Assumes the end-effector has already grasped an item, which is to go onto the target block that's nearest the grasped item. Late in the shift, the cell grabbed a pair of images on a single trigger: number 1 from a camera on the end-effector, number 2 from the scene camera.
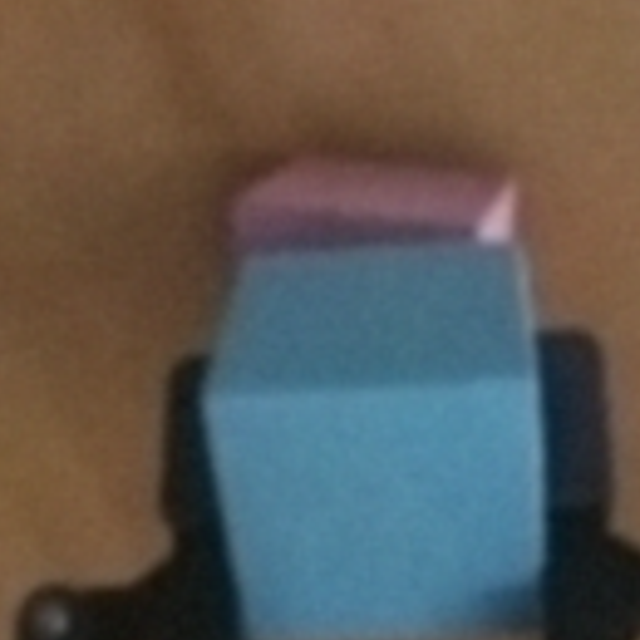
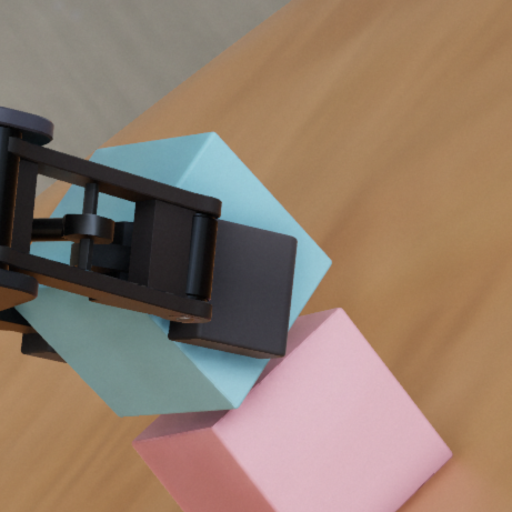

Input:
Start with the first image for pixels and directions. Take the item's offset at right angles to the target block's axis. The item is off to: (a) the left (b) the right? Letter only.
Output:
b

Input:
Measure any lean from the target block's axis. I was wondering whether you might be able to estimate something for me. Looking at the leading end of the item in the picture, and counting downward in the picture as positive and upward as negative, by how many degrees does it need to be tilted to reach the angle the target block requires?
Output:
+11°

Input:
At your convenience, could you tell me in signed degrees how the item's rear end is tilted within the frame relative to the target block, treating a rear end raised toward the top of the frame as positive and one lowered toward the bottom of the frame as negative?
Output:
-11°

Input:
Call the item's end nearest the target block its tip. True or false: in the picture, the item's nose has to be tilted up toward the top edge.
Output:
False

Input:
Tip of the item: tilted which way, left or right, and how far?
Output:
10° to the left

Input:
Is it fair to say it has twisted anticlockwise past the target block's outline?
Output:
Yes

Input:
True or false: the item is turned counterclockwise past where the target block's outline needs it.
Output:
True

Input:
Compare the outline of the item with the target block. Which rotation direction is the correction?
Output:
Clockwise

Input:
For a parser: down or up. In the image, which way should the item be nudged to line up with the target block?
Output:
up

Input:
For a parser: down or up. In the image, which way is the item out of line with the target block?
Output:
down

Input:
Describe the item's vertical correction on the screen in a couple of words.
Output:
Move it up
